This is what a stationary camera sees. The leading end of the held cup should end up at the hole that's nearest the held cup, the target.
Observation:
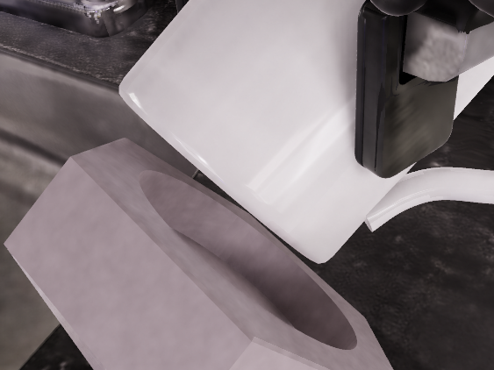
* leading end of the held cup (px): (219, 180)
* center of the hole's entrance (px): (250, 253)
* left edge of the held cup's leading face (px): (119, 94)
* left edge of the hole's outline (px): (144, 170)
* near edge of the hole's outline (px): (236, 287)
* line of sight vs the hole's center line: 78.4 deg
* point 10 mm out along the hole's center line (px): (274, 223)
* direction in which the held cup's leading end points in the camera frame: [-0.65, 0.76, -0.06]
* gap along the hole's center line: 10.7 mm
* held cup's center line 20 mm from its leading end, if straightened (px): (269, 116)
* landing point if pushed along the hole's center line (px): (193, 213)
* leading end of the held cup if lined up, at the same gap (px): (276, 221)
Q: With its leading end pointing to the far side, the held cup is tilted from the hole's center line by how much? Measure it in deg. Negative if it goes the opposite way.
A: -6.0
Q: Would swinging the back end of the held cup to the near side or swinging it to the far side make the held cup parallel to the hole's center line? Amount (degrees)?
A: 6.0 deg to the near side
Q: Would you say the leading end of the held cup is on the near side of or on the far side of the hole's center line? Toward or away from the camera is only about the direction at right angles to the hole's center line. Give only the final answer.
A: near side
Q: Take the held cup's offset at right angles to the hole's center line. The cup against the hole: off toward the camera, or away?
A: toward the camera
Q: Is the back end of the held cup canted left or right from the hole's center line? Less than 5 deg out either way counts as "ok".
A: ok
